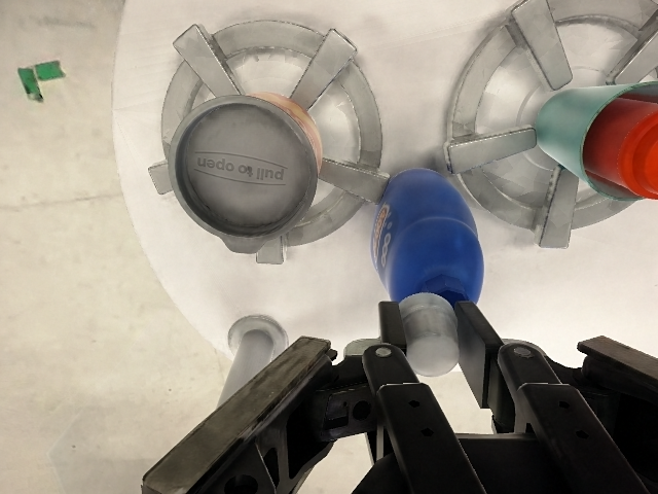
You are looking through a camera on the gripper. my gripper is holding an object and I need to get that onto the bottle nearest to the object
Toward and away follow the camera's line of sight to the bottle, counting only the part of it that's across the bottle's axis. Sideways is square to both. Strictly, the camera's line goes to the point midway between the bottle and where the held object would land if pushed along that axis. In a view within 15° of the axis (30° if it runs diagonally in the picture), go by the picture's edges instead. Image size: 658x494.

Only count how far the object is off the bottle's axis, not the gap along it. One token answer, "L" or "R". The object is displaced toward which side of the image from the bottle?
L
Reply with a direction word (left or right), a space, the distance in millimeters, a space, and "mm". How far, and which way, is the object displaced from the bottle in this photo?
left 10 mm
